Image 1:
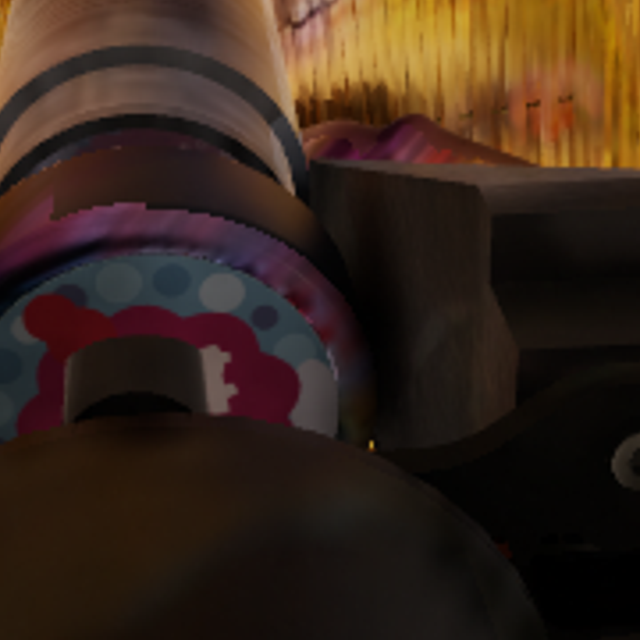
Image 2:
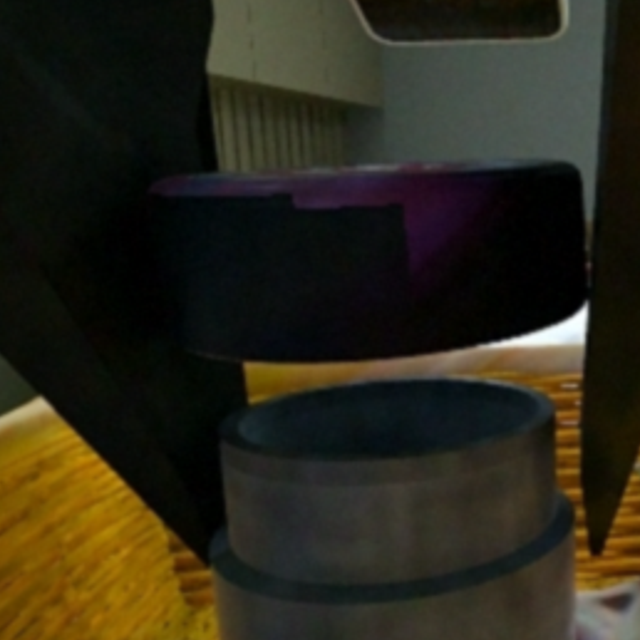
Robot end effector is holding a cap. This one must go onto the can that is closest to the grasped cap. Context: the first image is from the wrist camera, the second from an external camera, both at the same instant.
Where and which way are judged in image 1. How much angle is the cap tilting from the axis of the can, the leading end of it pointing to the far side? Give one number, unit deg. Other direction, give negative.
5.4

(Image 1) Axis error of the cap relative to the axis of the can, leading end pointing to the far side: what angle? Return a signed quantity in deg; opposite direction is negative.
5.4

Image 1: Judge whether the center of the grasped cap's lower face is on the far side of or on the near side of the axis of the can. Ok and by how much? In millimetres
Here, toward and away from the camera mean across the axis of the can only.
Far side, 3 mm

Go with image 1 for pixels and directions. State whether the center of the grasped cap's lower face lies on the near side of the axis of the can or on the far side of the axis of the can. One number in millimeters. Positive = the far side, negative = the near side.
3

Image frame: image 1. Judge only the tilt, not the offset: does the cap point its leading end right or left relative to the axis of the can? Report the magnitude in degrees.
Left, 1.3°
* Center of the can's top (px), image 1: [141, 258]
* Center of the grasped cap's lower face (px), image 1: [147, 338]
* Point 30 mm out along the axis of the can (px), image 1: [140, 413]
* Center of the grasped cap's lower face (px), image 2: [393, 309]
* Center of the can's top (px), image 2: [396, 410]
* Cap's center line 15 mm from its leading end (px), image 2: [379, 187]
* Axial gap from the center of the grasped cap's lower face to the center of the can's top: 12 mm
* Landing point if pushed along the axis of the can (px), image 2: [398, 404]
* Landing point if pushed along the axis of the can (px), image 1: [147, 279]

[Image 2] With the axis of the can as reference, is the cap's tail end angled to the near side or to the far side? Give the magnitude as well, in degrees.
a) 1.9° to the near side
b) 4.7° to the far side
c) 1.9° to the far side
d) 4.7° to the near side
d

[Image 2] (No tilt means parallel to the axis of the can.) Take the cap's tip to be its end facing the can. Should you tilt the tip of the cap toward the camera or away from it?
toward
